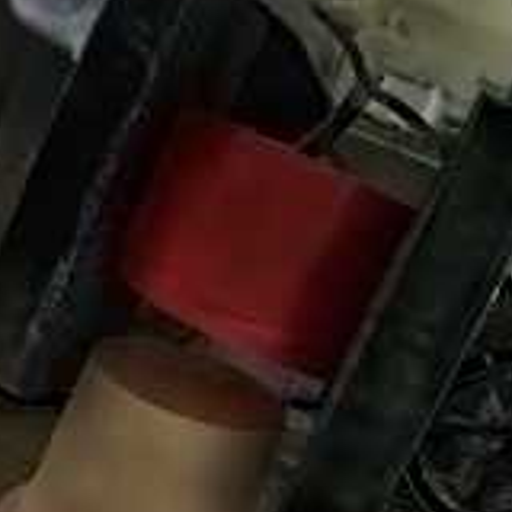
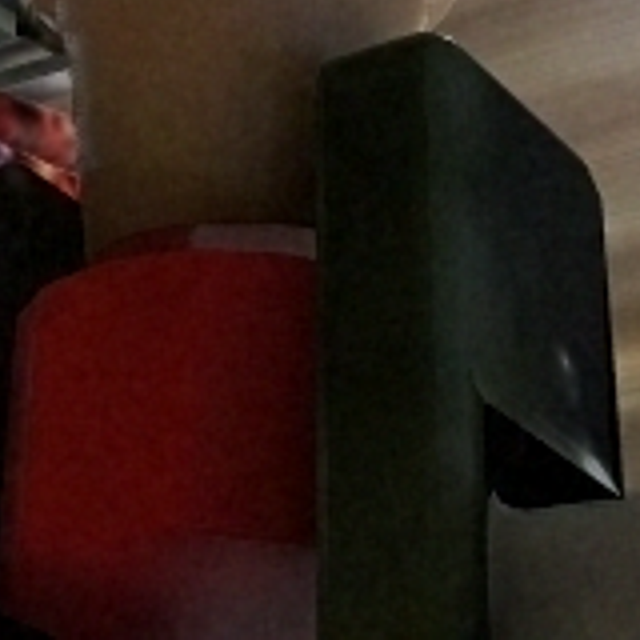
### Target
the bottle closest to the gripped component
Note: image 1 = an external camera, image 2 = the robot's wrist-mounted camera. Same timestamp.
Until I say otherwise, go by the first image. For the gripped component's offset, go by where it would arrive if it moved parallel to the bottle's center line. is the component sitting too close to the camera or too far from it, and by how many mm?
too far from the camera, 3.1 mm
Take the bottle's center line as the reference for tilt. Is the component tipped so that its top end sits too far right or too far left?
right
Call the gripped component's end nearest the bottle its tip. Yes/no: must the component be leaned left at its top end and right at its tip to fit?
yes
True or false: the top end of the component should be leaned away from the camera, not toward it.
False
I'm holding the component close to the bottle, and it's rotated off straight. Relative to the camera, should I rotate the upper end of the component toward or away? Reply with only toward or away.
toward
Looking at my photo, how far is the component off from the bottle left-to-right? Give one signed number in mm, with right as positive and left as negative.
+2.4 mm
